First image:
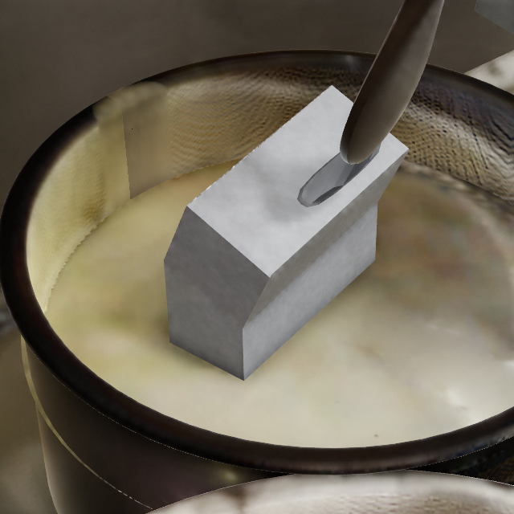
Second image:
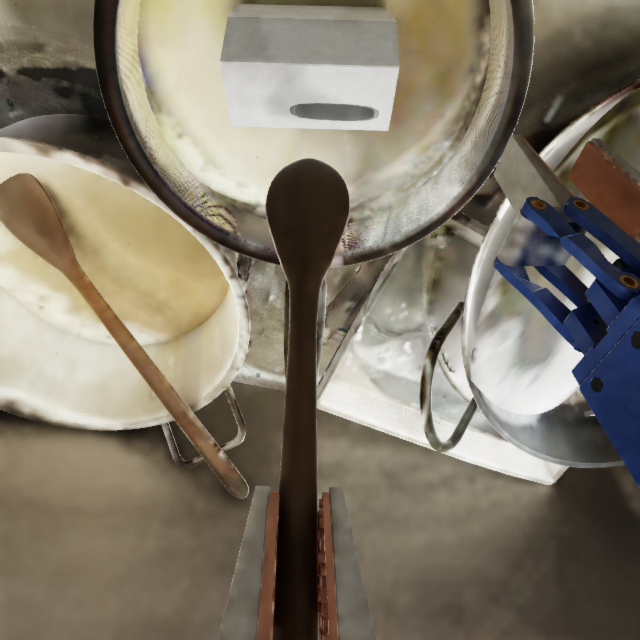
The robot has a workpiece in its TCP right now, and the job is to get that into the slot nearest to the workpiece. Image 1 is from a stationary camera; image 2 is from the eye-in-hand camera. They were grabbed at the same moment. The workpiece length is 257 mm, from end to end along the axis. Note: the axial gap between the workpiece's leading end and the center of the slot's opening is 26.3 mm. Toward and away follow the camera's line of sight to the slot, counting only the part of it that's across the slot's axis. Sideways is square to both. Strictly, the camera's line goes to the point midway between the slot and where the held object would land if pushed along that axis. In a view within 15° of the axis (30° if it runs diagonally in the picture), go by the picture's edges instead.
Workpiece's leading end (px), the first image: (361, 154)
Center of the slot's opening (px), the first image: (340, 170)
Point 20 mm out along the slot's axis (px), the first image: (359, 135)
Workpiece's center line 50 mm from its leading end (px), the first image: (407, 45)
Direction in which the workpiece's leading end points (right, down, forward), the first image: [-0.22, 0.60, 0.77]
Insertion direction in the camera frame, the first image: [-0.27, 0.53, 0.80]
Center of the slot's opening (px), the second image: (334, 112)
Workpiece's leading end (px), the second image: (309, 161)
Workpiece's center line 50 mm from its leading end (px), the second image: (307, 239)
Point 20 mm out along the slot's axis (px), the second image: (333, 141)
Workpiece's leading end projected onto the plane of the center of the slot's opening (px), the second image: (311, 122)
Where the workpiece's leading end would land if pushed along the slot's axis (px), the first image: (335, 201)

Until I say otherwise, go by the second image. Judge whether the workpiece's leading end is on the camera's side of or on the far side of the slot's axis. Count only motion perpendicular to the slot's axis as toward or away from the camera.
Far side

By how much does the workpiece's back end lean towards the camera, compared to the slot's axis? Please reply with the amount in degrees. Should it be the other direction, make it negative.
5

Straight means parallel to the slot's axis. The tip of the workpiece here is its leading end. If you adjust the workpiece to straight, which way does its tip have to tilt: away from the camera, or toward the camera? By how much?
Toward the camera, 5 degrees

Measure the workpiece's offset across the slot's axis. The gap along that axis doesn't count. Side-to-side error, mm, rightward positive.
-11 mm

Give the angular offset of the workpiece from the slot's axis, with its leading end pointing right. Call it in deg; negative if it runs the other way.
-1
